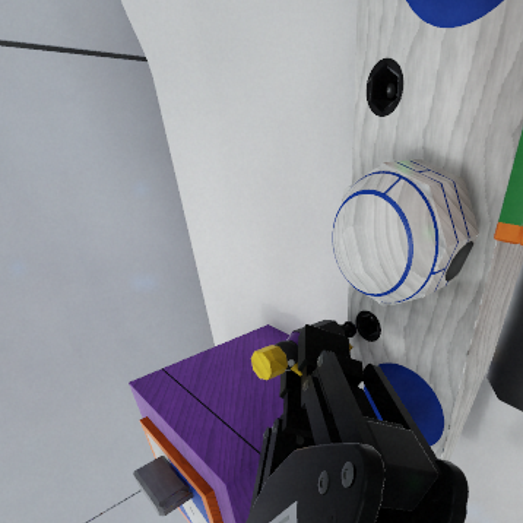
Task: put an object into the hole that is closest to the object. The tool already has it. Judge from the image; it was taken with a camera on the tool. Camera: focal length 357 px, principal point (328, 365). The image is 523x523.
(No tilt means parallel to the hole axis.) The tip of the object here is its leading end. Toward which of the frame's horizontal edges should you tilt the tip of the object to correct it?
Toward the top edge

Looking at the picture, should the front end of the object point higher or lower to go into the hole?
higher

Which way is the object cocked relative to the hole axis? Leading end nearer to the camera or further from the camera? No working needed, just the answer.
Further

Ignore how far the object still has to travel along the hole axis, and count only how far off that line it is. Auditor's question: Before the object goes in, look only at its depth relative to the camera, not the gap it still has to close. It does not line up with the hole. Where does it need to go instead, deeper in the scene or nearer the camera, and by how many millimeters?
Nearer the camera, 7.8 mm
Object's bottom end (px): (352, 328)
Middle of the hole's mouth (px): (368, 326)
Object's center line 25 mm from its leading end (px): (313, 344)
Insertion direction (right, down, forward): [0.70, -0.40, 0.59]
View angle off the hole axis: 45.3 degrees
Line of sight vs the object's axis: 40.8 degrees
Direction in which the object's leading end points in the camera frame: [0.65, -0.32, 0.69]
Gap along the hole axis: 1.3 mm
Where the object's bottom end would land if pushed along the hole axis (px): (354, 327)
